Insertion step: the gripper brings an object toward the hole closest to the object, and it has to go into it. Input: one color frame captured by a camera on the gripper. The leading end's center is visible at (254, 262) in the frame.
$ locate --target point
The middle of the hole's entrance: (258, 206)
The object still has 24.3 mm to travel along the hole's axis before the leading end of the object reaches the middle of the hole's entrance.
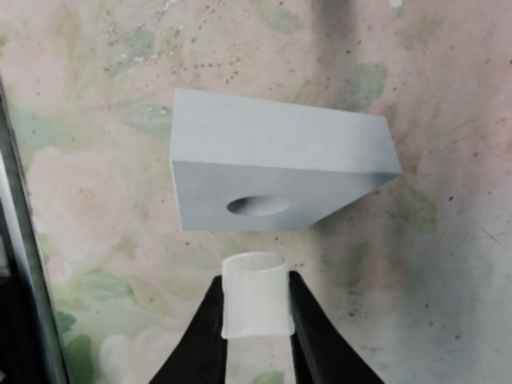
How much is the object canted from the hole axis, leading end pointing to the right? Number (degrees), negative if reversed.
0
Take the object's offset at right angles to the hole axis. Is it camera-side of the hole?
Yes.
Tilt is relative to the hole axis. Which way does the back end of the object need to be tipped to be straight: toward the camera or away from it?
The back end needs to be tipped away from the camera.
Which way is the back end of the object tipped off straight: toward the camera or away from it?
The back end is tipped toward the camera.
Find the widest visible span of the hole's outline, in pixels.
63 px
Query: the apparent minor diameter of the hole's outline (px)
20 px
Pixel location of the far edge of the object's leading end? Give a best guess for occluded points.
(255, 271)
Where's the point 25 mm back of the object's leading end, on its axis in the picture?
(258, 335)
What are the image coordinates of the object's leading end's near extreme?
(253, 251)
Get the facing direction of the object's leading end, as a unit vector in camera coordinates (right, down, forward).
[-0.05, -0.84, 0.55]
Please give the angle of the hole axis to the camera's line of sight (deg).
72°
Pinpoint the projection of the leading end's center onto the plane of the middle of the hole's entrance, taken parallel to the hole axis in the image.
(251, 204)
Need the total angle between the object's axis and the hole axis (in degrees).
12°
